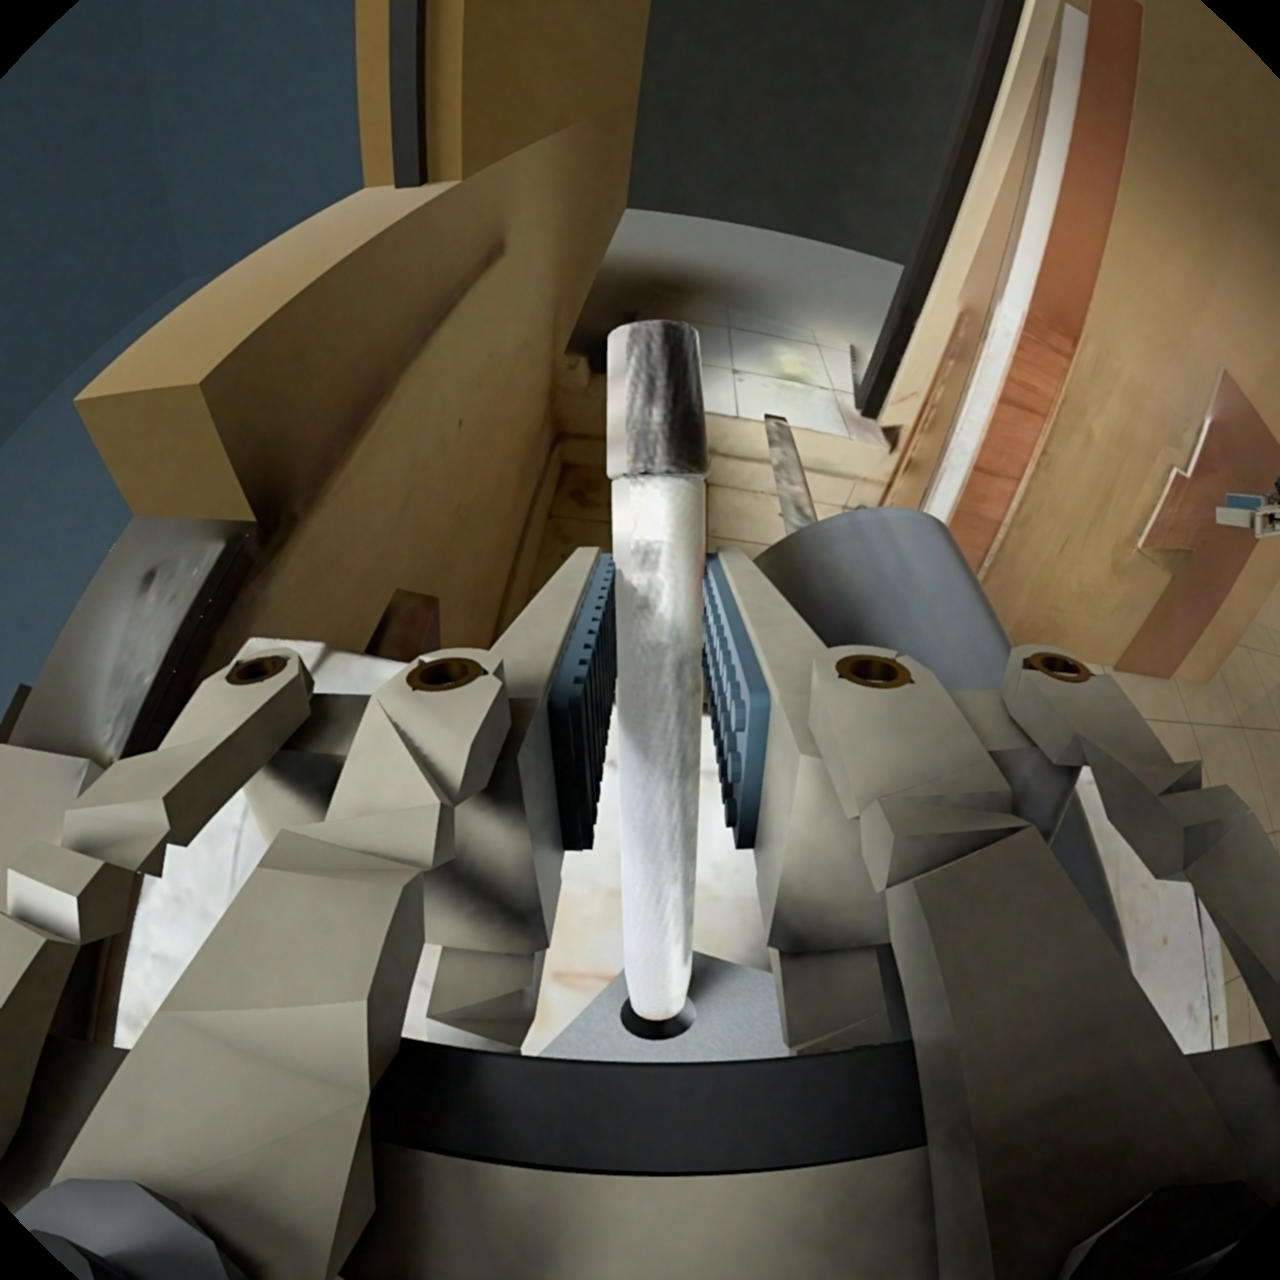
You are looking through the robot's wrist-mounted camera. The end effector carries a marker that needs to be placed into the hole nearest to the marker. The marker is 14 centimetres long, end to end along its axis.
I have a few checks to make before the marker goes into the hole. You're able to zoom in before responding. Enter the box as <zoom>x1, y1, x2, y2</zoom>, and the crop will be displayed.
<zoom>520, 870, 780, 1130</zoom>
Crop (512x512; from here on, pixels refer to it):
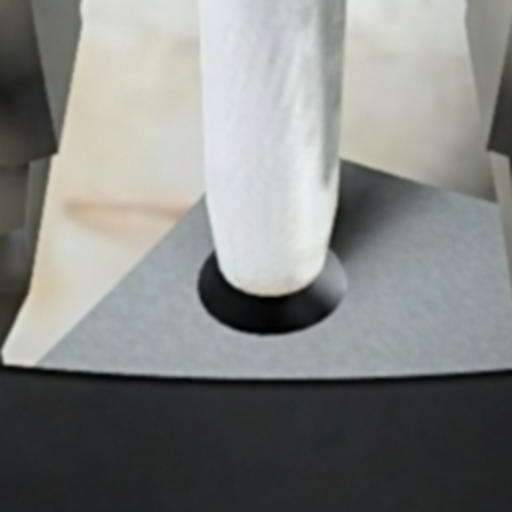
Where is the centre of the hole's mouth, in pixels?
(269,279)
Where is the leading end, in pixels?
(269,261)
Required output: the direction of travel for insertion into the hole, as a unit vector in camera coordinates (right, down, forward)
[0.03, 0.98, 0.20]
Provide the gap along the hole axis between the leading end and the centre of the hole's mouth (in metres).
0.0014 m
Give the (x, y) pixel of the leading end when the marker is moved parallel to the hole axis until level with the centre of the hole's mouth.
(270,268)
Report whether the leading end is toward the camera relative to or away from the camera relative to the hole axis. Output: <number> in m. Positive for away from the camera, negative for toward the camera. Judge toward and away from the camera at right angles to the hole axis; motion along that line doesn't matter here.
0.0019
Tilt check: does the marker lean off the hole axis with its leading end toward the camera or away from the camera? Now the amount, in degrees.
Away, 1 deg
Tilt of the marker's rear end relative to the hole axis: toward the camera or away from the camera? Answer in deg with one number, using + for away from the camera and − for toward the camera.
-1
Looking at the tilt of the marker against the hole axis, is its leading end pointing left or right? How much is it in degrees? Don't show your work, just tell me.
Left, 1 deg
